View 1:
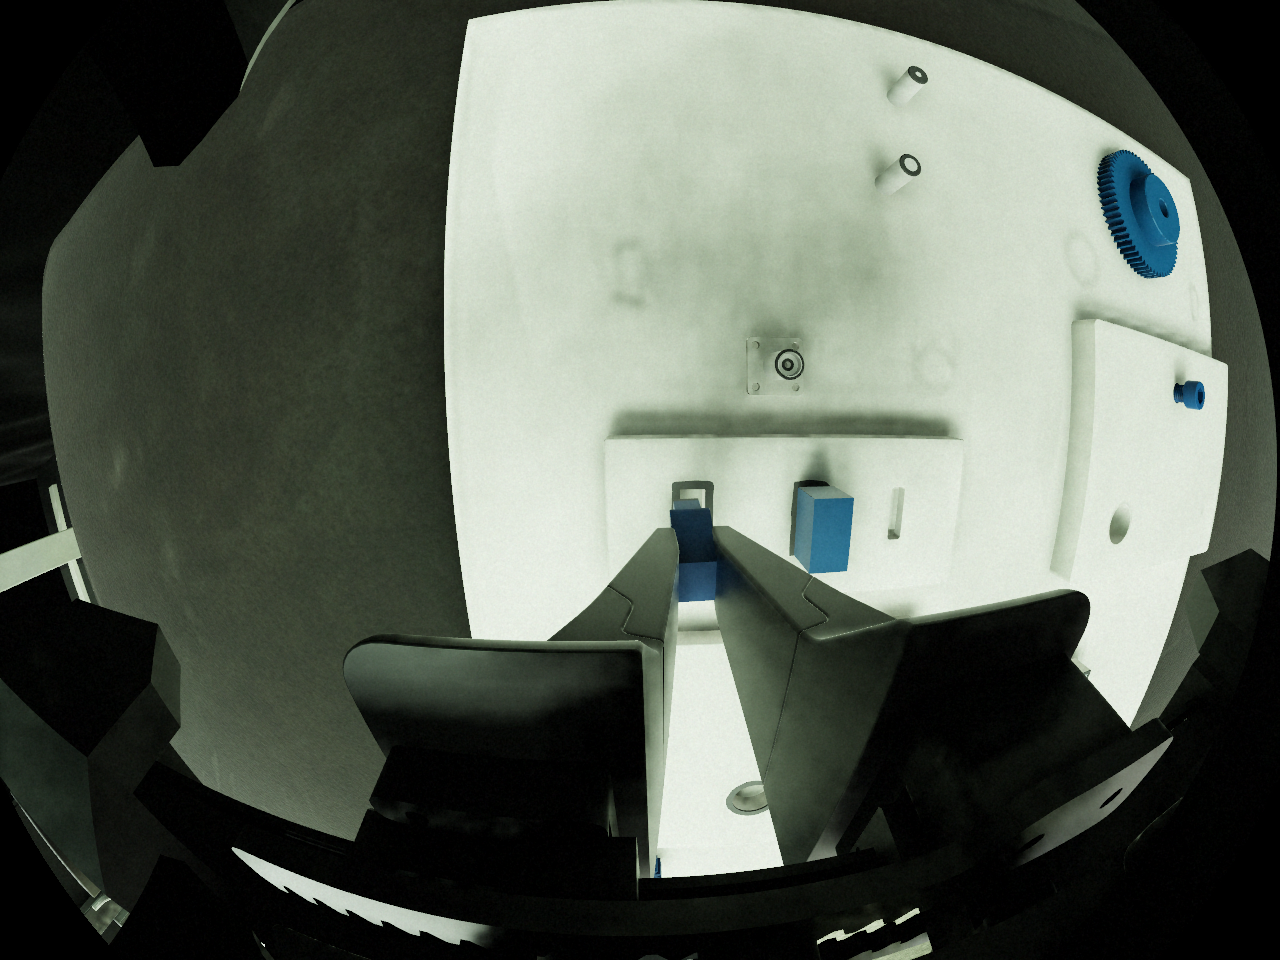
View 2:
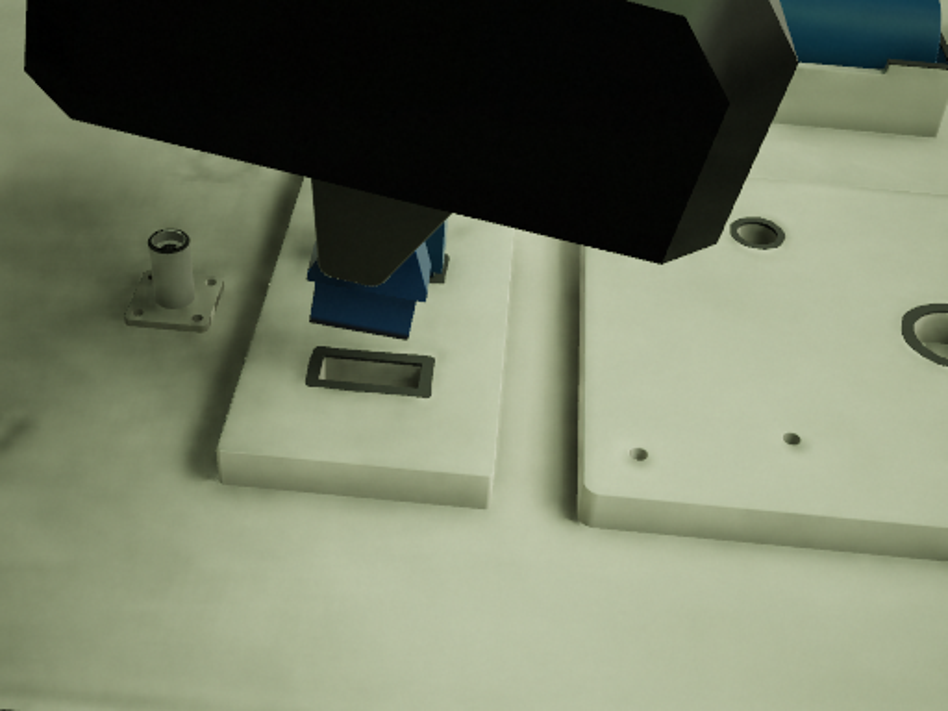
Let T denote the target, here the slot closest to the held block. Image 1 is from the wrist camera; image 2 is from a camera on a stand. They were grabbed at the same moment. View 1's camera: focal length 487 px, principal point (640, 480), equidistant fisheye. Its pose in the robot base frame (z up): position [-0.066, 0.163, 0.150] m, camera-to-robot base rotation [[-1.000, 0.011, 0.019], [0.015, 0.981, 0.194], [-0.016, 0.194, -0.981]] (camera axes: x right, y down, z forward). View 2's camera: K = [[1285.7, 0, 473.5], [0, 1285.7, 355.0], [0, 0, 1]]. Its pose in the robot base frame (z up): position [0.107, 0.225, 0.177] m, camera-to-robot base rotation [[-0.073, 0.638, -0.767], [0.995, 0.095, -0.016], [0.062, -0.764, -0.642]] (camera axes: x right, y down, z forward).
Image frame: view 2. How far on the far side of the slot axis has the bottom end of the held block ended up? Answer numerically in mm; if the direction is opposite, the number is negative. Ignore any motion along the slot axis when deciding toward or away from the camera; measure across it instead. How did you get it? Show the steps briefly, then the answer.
View 2: leading end at (360, 320), slot at (370, 371)
View 1: leading end at (686, 531), slot at (692, 521)
Let g be the gap along the axis, d the offset away from view 2's camera, and s the offset to the right in view 2
s ≈ -2.0 mm
In view 2 it looks 9.2 mm out along the axis: 0.76 g + 0.65 d = 9.2
In view 1 it looks -2.3 mm across the axis (right is positive): 0.98 d - 0.18 s = -2.3
Solving: g = 14.4 mm, d = -2.7 mm
Answer: -2.7
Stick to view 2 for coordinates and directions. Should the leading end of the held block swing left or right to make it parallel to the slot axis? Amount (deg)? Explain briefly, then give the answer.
Leading end at (360, 320)
10 mm back along its center line: (368, 277)
If it were straight, that would be at (360, 276)
The difference has a component of 7.8 px right
At about 5.64 px/mm, that's 7.8 / 5.64 = 1.4 mm
Its rear end leans asin(1.4 / 10) = 8° that way, so its leading end points left
Answer: 8 degrees right
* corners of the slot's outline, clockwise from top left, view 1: (679, 489), (705, 488), (704, 552), (679, 552)
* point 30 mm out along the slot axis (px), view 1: (703, 557)
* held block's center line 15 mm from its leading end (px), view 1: (691, 558)
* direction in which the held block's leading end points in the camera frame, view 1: [0.00, -0.33, 0.95]
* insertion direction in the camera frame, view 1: [0.02, -0.19, 0.98]
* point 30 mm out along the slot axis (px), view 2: (372, 242)
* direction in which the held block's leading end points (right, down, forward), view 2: [-0.20, 0.75, 0.63]
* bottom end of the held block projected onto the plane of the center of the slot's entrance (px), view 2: (360, 380)
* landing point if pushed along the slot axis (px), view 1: (682, 516)
